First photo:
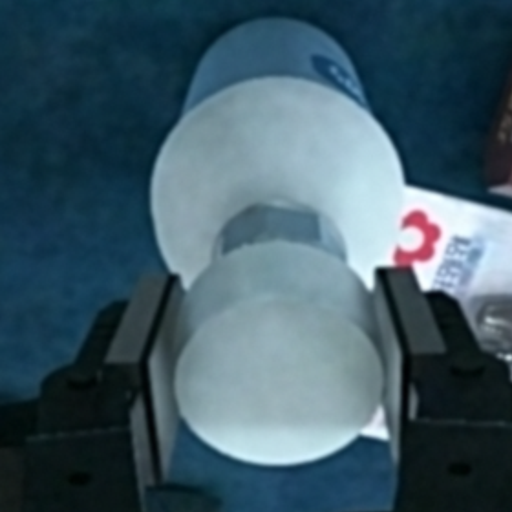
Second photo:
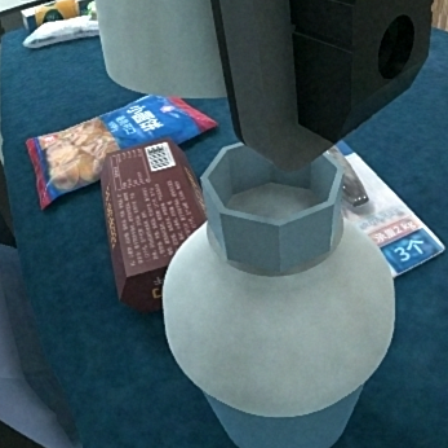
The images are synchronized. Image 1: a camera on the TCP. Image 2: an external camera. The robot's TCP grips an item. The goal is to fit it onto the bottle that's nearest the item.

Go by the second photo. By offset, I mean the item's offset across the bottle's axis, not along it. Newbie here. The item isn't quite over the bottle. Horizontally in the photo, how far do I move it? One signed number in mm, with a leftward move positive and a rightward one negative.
-7.9 mm

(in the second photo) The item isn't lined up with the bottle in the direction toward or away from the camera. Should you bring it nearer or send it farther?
Farther

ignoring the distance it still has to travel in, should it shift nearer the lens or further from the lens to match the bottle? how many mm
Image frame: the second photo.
further from the lens, 6.2 mm

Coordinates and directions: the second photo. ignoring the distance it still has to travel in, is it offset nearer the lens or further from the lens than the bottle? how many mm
nearer the lens, 6.2 mm
